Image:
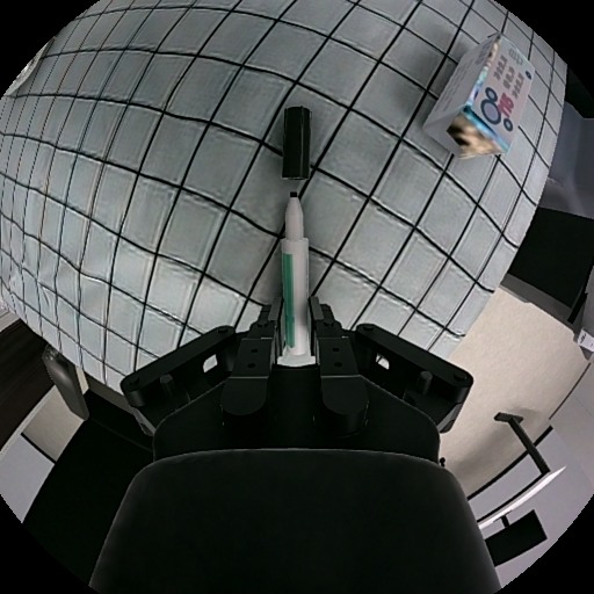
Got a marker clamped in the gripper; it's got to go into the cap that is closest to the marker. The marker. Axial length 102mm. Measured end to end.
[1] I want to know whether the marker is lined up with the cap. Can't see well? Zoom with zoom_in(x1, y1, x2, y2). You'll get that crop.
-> zoom_in(220, 130, 340, 250)
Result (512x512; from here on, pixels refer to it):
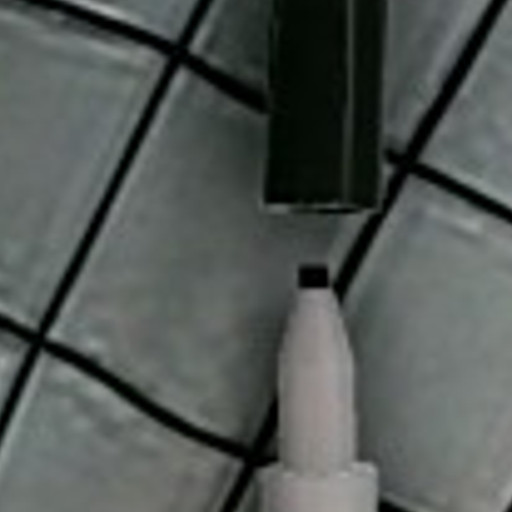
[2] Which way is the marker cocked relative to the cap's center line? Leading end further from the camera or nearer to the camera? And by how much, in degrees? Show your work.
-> If it were straight, the marker would be seen about 88° from end-on
It's seen about 87° from end-on
Its tail end leans 88 - 87 = 1° nearer to the camera, so its leading end points further from the camera
Answer: further, 1 degree
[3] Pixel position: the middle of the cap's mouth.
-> (321, 210)
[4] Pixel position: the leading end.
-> (314, 266)
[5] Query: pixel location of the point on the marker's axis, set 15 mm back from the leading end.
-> (316, 377)
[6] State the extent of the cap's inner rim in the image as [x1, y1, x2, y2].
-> [282, 206, 361, 213]
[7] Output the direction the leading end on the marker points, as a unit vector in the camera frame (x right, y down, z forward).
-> [-0.02, -0.93, -0.37]
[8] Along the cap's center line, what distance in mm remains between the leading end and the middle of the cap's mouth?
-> 7.6 mm
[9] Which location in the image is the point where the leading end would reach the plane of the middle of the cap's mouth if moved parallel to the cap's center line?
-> (316, 209)
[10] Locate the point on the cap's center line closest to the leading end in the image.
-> (319, 266)
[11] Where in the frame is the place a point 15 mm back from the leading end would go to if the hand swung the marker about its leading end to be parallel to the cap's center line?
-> (310, 377)
